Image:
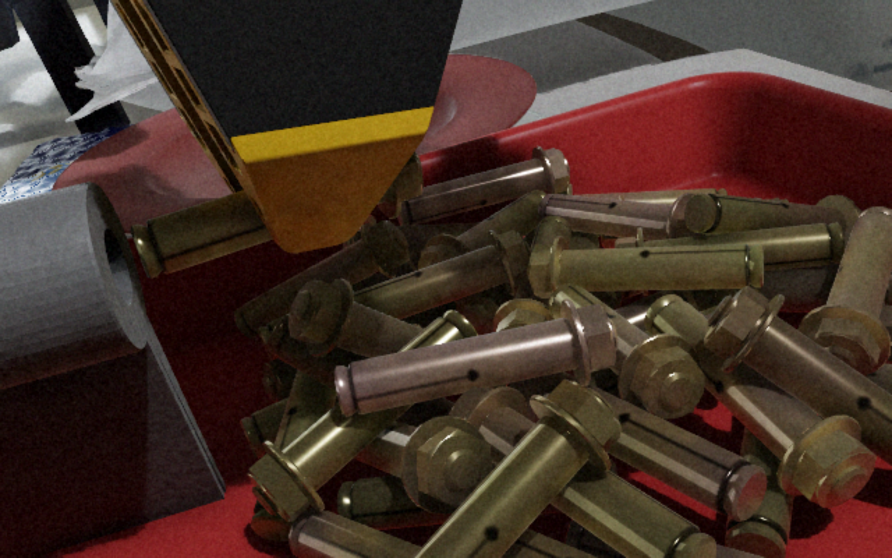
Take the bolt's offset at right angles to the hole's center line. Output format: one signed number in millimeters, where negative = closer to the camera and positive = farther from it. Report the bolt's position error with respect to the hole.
4
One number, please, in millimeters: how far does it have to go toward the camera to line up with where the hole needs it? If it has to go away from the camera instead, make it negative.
+4 mm
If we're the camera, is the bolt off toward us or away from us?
away from us
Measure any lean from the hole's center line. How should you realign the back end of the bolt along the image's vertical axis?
Tilt it down
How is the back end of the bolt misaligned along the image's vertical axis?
Tilted up
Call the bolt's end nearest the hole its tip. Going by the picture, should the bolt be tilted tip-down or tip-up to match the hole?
tip-up
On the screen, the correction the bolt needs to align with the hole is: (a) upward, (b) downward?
(b) downward
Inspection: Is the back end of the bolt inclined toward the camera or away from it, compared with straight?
The back end is inclined 11° away from the camera.
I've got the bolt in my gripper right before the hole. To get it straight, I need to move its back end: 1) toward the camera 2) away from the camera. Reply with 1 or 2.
1
